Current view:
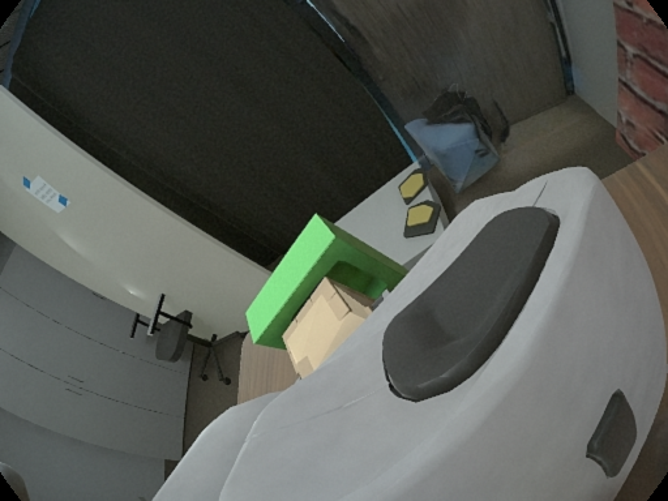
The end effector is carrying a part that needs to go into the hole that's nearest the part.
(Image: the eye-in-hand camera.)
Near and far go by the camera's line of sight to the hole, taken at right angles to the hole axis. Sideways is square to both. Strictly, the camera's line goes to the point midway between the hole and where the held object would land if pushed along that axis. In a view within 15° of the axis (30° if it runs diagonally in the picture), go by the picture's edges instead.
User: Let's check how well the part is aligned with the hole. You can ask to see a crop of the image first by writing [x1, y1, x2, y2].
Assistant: [190, 200, 410, 420]
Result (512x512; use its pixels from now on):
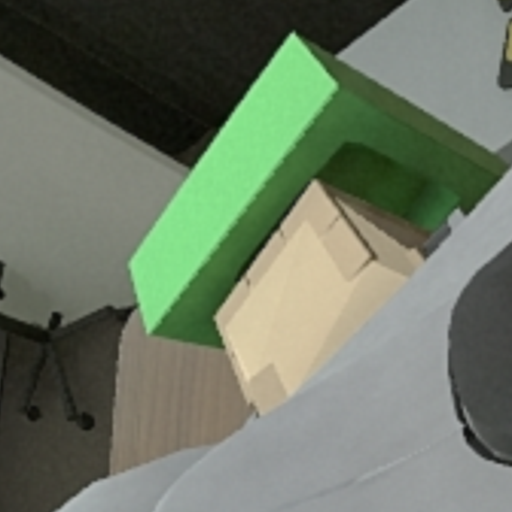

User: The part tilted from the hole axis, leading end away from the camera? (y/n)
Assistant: yes

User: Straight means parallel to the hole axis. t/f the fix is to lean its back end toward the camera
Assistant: false

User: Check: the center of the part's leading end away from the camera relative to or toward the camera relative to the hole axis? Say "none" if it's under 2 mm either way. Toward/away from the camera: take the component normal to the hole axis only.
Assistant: none

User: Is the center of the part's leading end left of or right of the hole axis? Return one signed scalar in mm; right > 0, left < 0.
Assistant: -12.3

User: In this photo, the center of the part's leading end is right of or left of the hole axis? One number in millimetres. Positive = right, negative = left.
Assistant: -12.3

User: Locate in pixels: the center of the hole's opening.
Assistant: x=352, y=238

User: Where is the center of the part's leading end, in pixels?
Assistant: x=330, y=275

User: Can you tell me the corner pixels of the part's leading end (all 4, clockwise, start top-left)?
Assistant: x=314, y=177, x=438, y=234, x=342, y=351, x=212, y=316

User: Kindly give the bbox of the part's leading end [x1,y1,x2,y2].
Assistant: [212, 177, 438, 351]

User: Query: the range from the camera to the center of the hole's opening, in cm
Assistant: 20.7 cm

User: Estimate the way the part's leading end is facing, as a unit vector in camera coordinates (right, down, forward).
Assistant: [-0.38, -0.44, 0.81]

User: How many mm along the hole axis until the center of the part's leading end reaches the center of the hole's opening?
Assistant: 7.7 mm

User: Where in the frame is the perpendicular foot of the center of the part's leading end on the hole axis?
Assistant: x=363, y=254

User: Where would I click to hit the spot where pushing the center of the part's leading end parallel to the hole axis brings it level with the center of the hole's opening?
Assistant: x=320, y=259

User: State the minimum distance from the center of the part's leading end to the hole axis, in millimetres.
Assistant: 12.3 mm
